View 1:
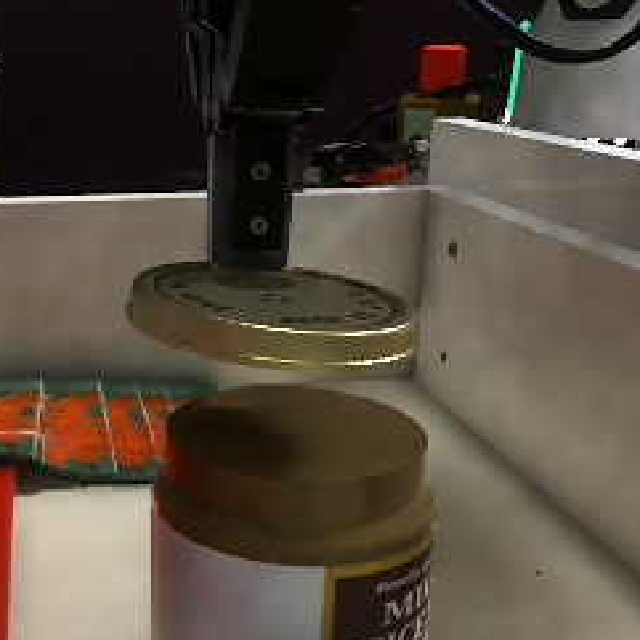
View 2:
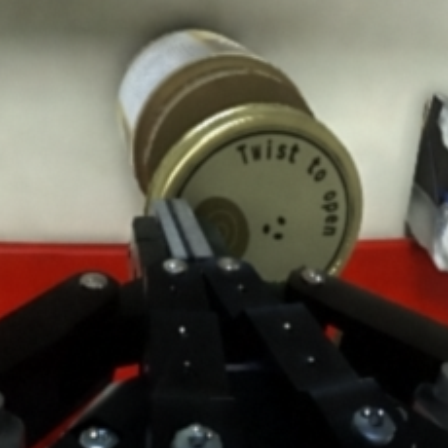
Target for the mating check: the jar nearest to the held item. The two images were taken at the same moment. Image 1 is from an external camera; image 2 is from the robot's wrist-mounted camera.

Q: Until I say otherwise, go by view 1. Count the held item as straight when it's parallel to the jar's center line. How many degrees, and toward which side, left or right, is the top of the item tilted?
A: 5 degrees, right
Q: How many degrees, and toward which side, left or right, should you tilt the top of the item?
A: 5 degrees, left
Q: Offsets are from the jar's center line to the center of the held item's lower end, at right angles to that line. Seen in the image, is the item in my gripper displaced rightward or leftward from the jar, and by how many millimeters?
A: Leftward, 7.3 mm
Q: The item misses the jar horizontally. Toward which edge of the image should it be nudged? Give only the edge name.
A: right
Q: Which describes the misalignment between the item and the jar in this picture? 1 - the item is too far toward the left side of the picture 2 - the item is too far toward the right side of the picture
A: 1
